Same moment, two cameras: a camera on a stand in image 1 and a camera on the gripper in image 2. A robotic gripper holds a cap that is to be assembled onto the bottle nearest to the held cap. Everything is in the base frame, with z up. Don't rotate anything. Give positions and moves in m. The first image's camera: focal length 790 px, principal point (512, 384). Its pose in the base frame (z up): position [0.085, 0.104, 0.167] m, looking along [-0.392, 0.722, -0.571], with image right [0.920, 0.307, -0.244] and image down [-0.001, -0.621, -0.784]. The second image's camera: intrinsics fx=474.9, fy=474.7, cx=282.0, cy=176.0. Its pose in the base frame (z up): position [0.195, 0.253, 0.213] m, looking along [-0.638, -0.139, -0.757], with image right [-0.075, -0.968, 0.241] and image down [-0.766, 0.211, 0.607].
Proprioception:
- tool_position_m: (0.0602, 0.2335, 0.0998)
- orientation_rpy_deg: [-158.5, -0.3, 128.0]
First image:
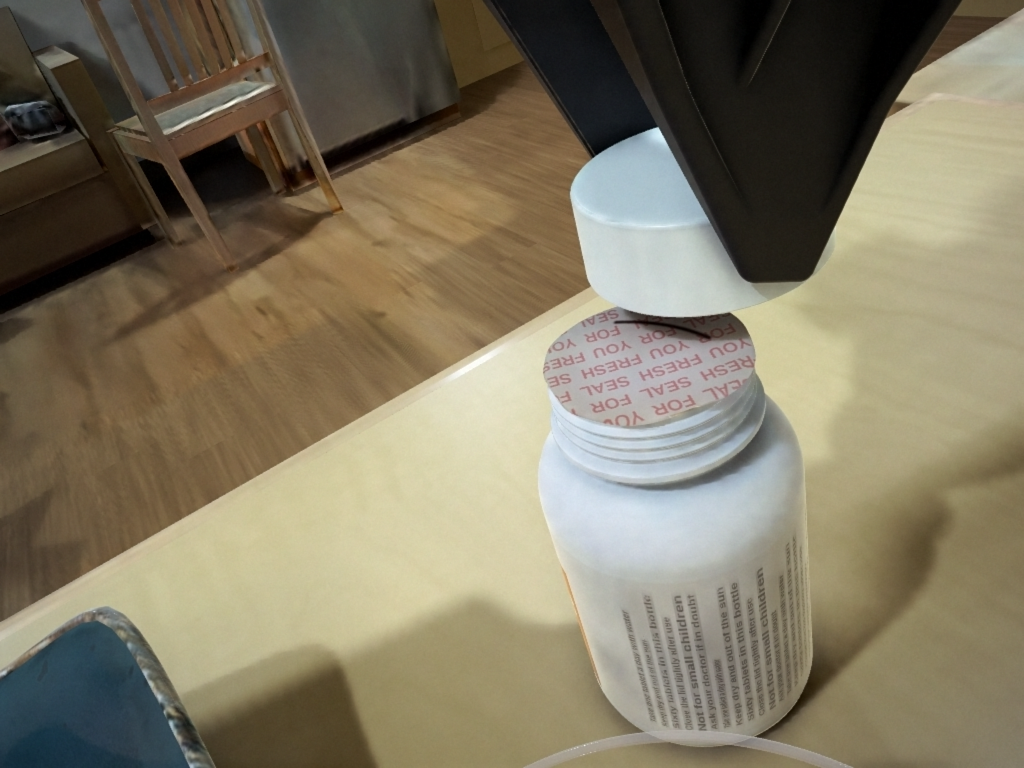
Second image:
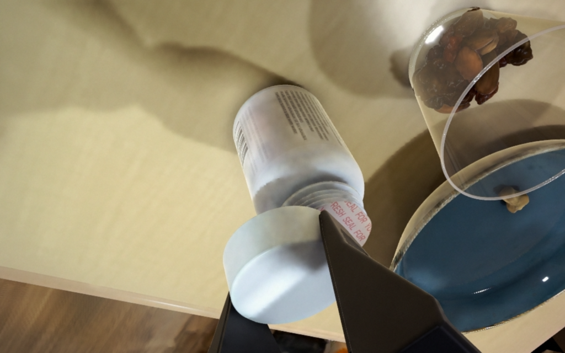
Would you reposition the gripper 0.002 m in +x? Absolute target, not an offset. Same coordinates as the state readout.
(0.0622, 0.2335, 0.0998)
